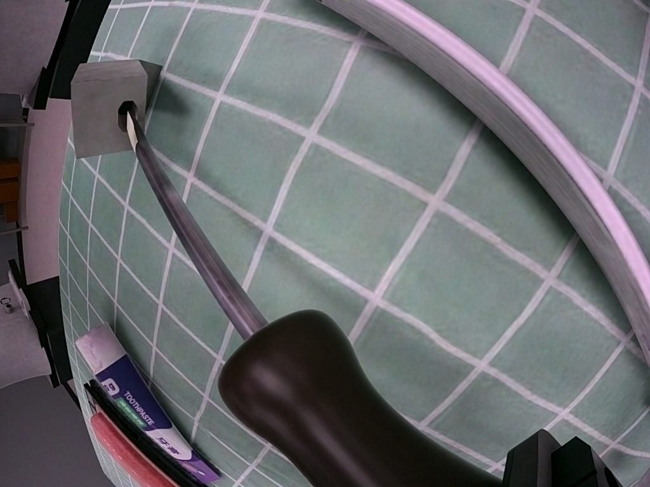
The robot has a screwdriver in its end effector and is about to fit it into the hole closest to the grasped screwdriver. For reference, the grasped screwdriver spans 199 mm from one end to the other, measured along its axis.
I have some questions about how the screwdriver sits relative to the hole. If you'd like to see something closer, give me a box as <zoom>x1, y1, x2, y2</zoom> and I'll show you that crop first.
<zoom>90, 70, 190, 170</zoom>
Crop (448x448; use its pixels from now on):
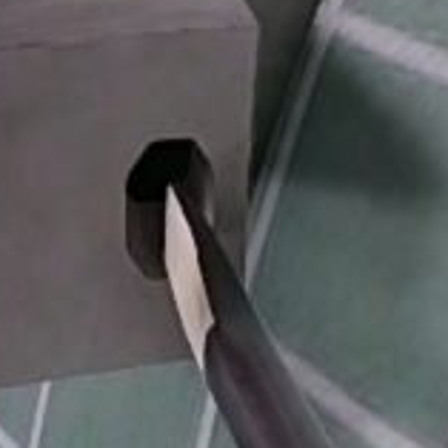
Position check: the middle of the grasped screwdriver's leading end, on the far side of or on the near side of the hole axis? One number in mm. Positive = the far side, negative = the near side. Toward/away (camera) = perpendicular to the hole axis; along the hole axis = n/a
0.2
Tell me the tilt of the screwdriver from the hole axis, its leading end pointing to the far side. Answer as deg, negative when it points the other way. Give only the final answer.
-4
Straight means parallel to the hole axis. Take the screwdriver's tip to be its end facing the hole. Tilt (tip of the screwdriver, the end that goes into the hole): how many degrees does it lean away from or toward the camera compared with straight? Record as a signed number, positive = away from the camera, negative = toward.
-4°
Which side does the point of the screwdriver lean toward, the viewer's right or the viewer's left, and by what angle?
The viewer's left, 5°
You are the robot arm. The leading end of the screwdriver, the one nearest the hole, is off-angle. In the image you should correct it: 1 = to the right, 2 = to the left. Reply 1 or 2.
1
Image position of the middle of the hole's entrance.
(169, 209)
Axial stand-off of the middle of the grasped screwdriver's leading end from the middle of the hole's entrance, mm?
2.9 mm
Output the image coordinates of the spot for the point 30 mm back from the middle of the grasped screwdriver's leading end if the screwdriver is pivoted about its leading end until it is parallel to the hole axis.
(207, 363)
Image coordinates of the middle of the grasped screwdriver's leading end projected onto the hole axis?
(171, 220)
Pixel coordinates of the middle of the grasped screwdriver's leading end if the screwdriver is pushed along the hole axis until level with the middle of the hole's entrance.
(168, 212)
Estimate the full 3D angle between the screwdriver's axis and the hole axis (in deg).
6 degrees
